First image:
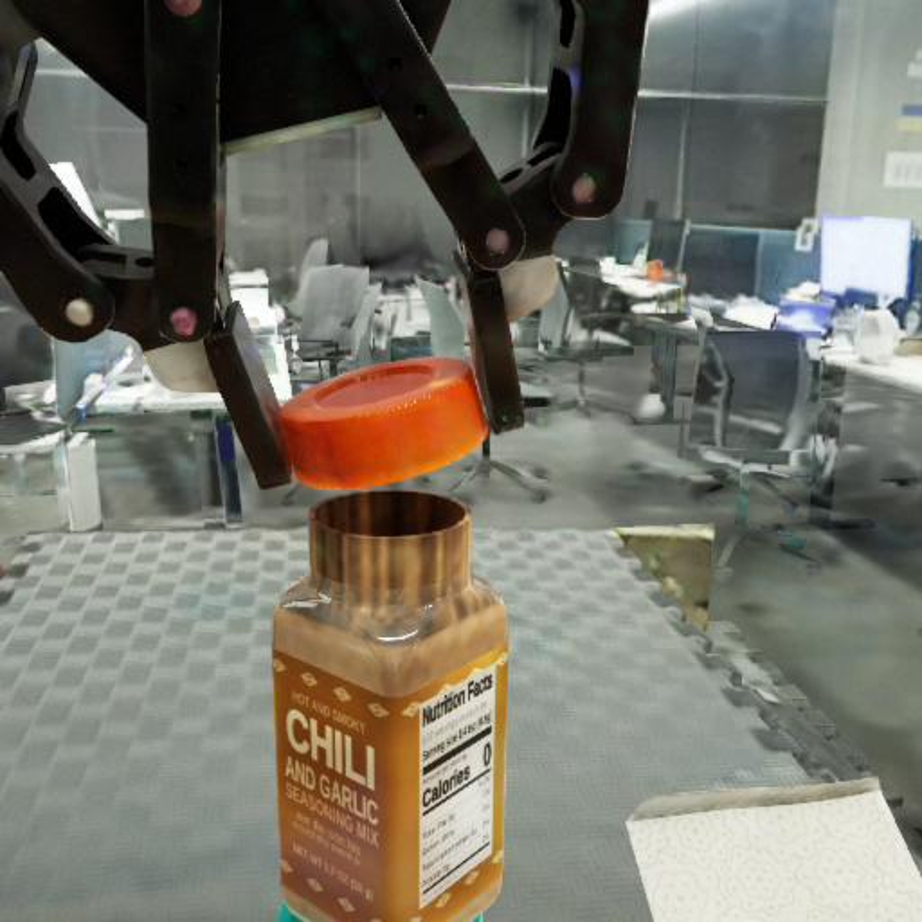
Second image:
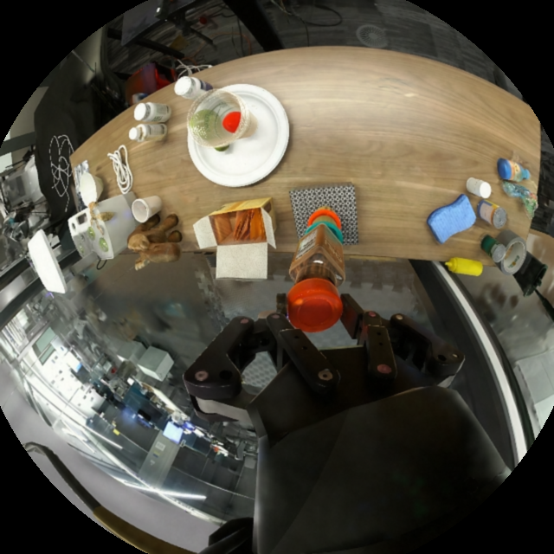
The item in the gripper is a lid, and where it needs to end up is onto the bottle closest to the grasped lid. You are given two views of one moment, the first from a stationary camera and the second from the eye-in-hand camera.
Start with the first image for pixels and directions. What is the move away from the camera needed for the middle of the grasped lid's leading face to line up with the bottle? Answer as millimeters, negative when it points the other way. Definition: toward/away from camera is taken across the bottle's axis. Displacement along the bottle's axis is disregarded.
0
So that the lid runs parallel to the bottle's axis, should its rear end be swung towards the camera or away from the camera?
away
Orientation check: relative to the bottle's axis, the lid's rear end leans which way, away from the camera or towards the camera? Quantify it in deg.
3° towards
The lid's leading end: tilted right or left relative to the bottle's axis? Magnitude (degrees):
13° right
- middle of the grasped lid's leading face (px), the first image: (391, 450)
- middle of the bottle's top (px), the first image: (391, 511)
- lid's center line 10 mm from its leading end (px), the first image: (380, 408)
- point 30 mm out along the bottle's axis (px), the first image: (390, 381)
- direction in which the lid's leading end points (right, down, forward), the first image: [0.21, 0.92, 0.32]
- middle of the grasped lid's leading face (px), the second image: (312, 301)
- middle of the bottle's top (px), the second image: (314, 290)
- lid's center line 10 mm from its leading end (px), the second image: (314, 308)
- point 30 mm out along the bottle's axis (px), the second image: (311, 313)
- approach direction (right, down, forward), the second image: [0.23, -0.54, 0.81]
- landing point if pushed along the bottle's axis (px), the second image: (314, 290)
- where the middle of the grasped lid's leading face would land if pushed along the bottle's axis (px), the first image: (391, 511)
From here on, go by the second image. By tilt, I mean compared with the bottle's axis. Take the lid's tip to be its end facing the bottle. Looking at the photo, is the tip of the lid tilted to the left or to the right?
To the left.
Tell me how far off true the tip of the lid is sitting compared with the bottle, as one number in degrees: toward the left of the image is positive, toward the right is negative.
13°
